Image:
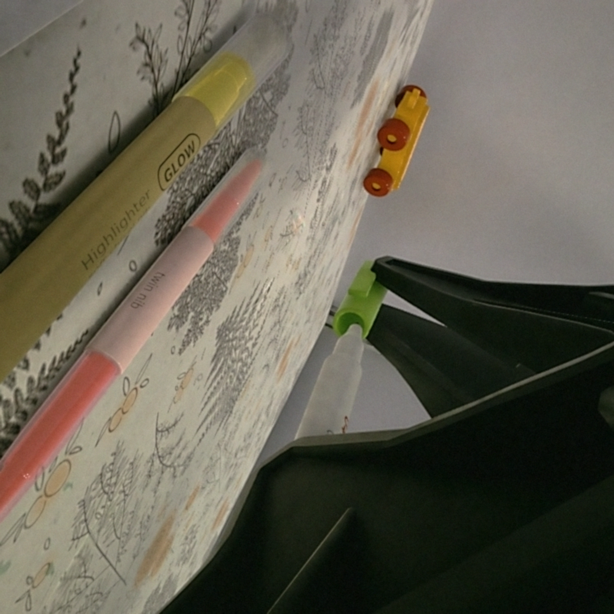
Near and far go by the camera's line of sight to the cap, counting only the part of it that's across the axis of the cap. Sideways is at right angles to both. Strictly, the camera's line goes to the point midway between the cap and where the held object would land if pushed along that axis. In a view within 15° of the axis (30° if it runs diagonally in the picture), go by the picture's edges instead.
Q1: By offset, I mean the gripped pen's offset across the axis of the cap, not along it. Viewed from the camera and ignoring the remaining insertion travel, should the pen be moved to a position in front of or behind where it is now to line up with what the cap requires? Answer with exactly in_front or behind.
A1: behind
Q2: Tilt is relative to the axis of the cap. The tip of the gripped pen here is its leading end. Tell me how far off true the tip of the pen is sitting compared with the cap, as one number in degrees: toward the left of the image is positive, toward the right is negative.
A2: 4°
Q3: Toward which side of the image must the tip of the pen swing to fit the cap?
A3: Right
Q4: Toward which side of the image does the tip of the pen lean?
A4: Left
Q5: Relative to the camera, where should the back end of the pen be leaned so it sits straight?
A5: Toward the camera
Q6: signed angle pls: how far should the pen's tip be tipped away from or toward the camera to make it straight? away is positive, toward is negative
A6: +7°
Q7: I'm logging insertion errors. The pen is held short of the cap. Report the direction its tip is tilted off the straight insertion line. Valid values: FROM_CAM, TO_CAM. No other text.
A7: TO_CAM
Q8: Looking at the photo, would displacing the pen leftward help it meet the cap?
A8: Yes
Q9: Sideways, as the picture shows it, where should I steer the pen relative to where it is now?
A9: Further left
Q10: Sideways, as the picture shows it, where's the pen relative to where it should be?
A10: Too far right
